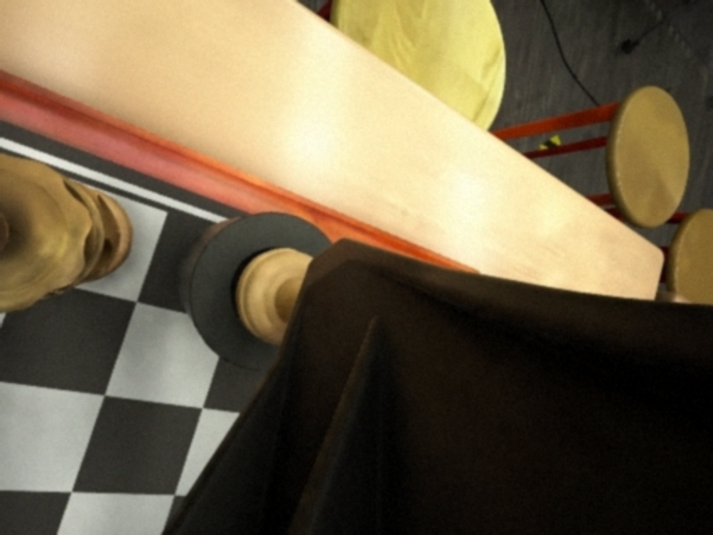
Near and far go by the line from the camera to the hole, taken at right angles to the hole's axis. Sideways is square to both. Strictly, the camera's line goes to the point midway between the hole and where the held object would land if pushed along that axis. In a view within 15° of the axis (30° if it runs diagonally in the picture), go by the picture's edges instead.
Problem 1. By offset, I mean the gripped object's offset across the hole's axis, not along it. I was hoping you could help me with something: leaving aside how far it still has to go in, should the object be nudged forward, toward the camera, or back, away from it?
back
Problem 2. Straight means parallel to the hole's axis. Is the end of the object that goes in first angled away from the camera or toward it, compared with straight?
toward
